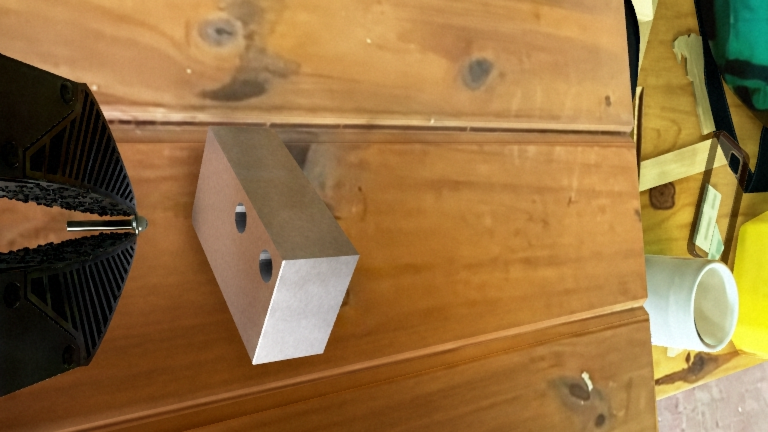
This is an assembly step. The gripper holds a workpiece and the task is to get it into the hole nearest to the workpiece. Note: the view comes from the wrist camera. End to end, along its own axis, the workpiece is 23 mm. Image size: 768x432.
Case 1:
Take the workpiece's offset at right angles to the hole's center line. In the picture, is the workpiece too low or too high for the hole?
It's too low in the picture.

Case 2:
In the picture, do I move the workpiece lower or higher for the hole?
Move it higher in the picture.

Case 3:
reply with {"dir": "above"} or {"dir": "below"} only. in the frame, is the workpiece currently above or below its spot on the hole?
{"dir": "below"}

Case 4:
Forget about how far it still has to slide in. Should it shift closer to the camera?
No

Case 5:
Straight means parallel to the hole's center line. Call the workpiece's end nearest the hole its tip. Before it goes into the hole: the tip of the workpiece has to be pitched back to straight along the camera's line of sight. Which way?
Away from the lens

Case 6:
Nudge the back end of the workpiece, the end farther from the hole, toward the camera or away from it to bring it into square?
Toward the camera
